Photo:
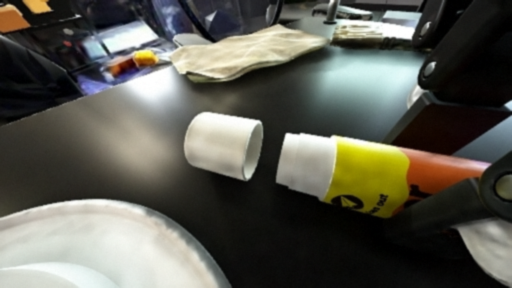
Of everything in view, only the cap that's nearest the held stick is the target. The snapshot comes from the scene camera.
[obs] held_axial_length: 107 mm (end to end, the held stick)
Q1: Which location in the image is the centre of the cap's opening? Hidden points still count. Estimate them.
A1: (254,150)
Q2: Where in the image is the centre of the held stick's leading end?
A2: (280,157)
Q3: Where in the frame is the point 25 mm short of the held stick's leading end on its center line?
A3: (336,169)
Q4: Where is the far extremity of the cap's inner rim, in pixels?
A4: (259,152)
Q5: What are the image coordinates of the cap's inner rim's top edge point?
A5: (260,123)
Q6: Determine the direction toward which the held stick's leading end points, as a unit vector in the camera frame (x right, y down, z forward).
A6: [-0.95, -0.20, 0.23]
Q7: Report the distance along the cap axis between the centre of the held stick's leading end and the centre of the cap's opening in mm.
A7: 13 mm
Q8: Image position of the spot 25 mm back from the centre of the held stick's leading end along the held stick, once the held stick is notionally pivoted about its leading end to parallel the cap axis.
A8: (336,170)
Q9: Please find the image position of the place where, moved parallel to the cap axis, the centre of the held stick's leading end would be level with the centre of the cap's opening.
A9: (253,151)
